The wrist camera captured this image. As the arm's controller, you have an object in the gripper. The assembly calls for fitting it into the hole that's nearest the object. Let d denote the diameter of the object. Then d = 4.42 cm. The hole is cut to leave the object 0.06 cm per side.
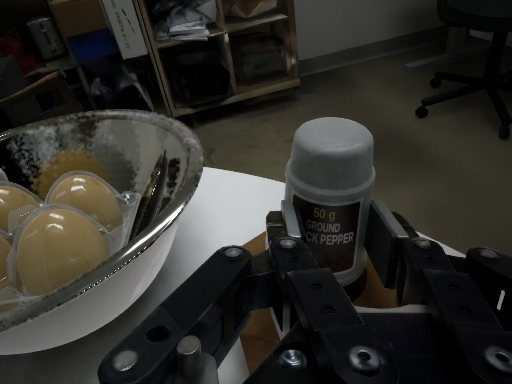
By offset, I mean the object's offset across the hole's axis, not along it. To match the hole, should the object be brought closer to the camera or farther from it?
Closer
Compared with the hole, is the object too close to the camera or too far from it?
Too far
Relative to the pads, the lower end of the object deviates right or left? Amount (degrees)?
right, 2 degrees
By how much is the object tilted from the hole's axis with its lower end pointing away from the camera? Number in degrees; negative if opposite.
-1
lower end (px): (321, 255)
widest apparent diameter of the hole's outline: 93 px
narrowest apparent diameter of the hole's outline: 71 px
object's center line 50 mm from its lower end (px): (329, 172)
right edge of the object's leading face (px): (365, 257)
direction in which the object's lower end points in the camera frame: [0.03, 0.81, 0.59]
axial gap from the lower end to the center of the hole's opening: 4.9 mm
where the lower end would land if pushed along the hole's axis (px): (321, 261)
